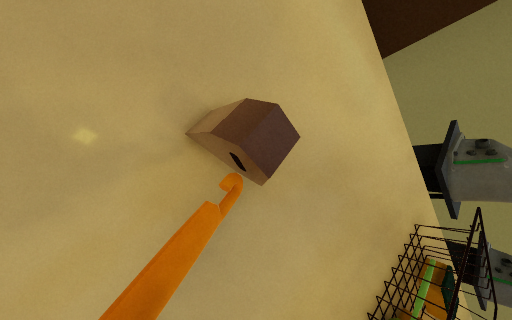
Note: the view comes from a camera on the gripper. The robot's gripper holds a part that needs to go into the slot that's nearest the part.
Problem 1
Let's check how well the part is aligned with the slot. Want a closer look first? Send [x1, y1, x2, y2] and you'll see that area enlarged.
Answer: [100, 110, 300, 310]
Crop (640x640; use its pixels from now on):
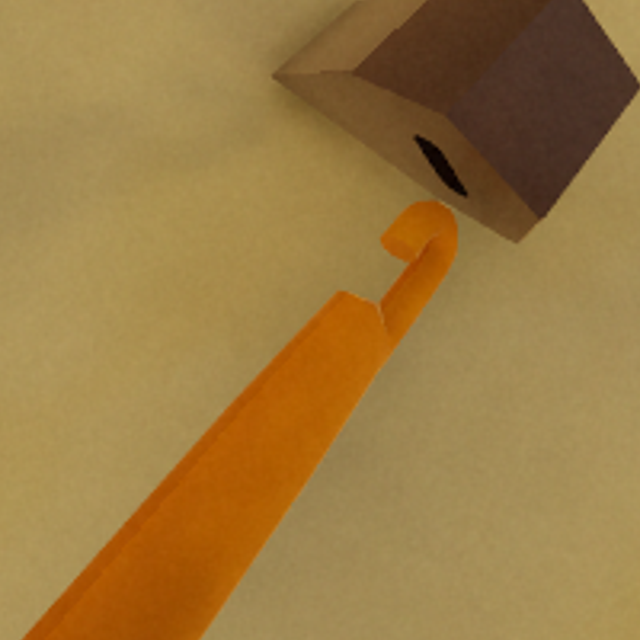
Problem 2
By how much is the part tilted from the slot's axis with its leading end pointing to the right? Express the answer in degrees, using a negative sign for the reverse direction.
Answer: -0.8
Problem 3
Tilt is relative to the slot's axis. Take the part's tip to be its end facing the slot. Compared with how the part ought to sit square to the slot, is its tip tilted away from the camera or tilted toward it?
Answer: Away from the camera
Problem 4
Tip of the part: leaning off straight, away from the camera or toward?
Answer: Away
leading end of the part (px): (448, 216)
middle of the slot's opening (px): (442, 167)
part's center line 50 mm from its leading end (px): (224, 504)
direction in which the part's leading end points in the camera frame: [0.44, -0.58, 0.69]
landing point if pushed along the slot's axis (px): (466, 194)
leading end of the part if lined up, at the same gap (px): (422, 189)
